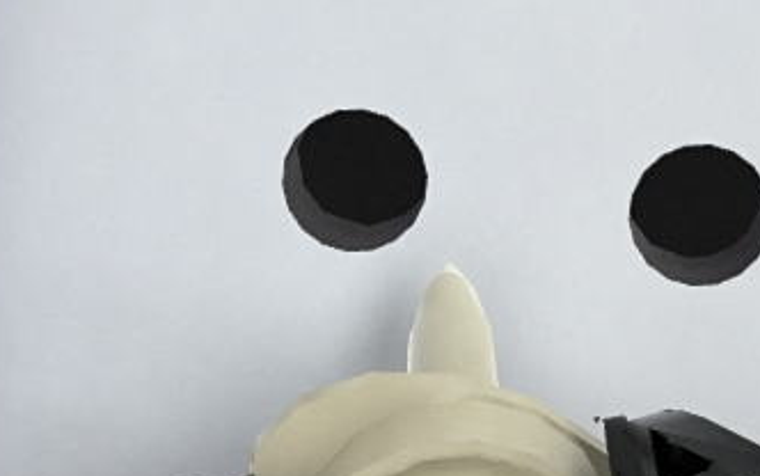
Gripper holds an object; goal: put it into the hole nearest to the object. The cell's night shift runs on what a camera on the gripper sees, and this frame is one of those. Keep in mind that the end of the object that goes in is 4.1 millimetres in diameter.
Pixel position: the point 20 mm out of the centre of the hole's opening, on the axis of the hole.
[330, 229]
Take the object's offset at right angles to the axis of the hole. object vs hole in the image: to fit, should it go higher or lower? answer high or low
high
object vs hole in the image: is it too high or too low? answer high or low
low
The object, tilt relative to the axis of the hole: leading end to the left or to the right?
Left
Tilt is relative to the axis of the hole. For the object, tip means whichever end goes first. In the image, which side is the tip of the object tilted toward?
Left
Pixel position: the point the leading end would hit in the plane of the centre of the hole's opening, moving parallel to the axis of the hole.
[459, 216]
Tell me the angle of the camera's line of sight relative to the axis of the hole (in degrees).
10°
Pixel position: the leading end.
[448, 261]
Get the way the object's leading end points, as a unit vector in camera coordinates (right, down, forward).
[-0.09, -0.40, 0.91]
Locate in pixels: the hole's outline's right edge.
[428, 180]
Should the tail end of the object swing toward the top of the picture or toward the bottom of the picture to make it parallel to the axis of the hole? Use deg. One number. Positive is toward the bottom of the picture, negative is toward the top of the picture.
-15
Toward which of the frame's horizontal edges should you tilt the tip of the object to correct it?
Toward the bottom edge
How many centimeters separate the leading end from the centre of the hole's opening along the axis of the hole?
Unclear from nearly end-on: roughly 0.2 to 2.3 cm. A side view would help.
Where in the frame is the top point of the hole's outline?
[353, 108]
